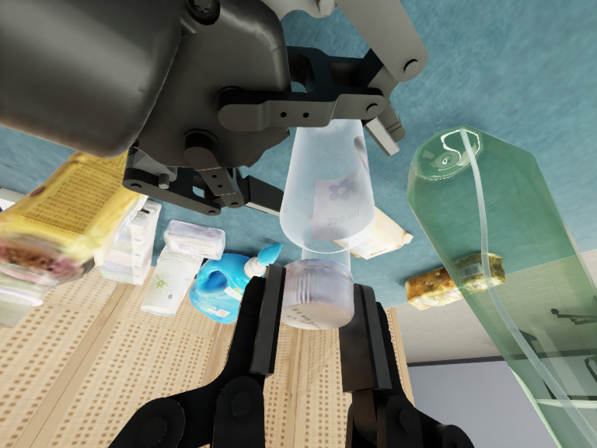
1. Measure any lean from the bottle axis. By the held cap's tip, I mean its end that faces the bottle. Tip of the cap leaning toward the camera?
No
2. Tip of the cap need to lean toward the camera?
Yes
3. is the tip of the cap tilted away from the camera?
yes
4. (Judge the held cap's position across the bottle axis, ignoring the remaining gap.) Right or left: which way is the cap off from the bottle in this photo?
It's off to the left.
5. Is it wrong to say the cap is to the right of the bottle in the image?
Yes
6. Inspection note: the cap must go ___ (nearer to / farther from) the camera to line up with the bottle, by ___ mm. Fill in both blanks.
Farther from, 10.0 mm
